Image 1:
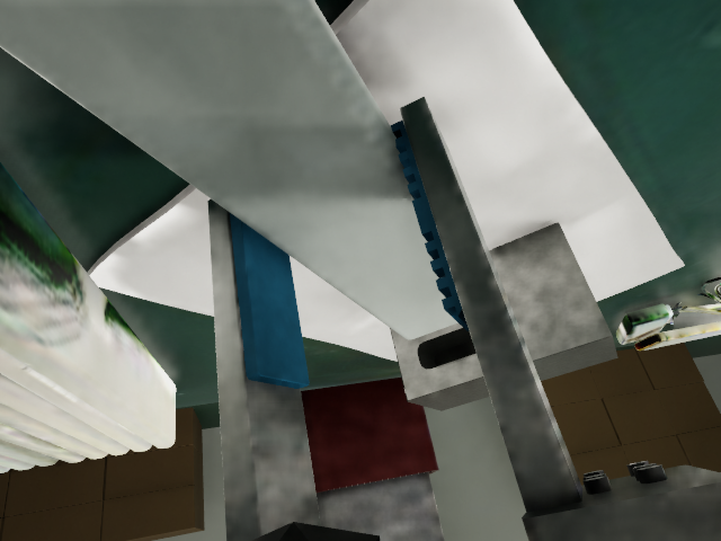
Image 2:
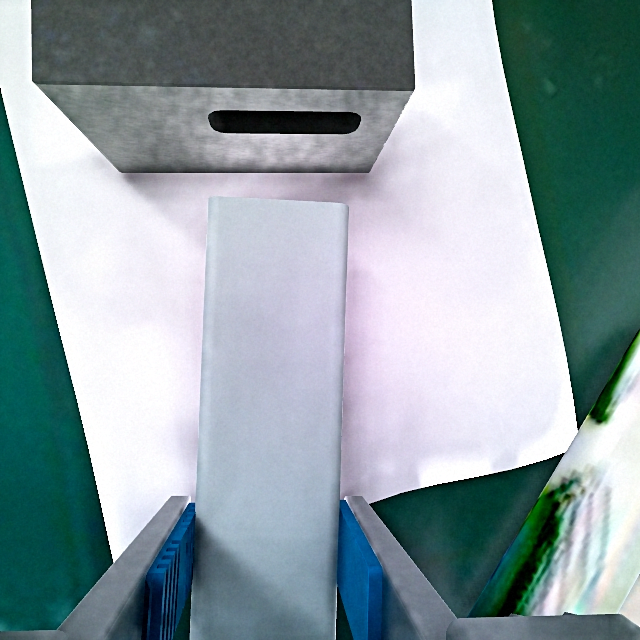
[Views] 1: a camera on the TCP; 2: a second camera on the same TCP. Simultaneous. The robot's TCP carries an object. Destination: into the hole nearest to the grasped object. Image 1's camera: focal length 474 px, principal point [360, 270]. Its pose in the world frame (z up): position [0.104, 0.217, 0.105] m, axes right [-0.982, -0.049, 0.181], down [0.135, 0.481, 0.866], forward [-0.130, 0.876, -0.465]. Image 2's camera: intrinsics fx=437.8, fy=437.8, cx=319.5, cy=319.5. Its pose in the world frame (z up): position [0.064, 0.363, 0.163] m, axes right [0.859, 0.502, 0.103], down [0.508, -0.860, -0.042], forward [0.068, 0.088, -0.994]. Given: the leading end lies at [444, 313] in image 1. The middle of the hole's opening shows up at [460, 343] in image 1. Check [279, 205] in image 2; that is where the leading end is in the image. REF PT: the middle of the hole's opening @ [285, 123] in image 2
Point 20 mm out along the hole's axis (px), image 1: [445, 333]
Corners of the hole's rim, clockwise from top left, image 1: [415, 344], [500, 313], [511, 341], [422, 371]
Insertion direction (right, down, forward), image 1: [0.48, 0.33, 0.81]
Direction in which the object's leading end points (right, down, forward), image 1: [0.43, 0.37, 0.82]
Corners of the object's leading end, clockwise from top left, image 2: [205, 195], [351, 203], [345, 214], [212, 207]
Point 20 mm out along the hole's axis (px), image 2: [288, 193]
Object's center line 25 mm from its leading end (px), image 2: [276, 289]
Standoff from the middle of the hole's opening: 21 mm
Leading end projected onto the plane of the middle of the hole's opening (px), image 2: [277, 136]
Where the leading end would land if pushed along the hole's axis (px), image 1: [460, 325]
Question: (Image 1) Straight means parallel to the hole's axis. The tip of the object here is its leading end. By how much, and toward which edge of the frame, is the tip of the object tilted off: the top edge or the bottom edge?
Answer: 2° toward the bottom edge
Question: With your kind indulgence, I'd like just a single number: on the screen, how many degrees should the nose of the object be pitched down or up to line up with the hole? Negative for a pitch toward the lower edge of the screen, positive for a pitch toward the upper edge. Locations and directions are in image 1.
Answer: +2°
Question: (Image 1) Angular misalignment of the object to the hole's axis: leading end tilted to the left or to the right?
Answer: Left
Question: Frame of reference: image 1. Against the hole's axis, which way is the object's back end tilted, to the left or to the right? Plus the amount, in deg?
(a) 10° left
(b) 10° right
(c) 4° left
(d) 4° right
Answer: d
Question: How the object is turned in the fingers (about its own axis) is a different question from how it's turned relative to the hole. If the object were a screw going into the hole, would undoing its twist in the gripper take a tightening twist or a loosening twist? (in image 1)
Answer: It would take a tightening twist of 2 degrees.
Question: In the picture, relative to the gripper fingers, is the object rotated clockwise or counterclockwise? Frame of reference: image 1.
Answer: It's rotated counterclockwise.
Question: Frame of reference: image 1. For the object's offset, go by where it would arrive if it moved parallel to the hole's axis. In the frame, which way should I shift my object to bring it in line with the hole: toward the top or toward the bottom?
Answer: bottom
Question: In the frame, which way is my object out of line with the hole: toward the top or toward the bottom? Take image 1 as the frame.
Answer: top
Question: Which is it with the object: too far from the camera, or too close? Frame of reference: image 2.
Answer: Too far from the camera, 8 mm.
